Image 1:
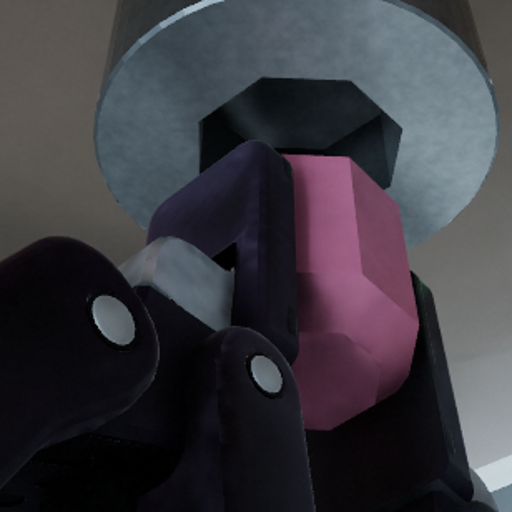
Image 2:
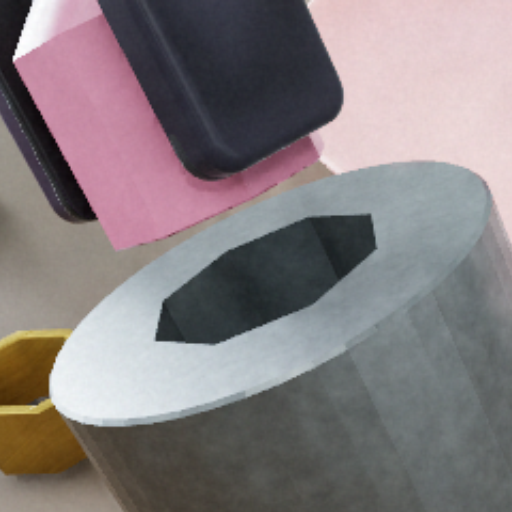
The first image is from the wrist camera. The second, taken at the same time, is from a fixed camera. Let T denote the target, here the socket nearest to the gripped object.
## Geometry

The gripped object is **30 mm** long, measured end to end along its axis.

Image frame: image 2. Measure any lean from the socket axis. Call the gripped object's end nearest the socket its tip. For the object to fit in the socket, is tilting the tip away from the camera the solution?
Yes

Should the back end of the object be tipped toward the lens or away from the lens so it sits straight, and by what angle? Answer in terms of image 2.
Toward the lens, 9.9°

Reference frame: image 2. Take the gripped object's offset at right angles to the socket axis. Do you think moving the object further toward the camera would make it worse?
Yes

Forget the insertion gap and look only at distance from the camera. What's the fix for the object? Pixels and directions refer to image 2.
Move it away from the camera.
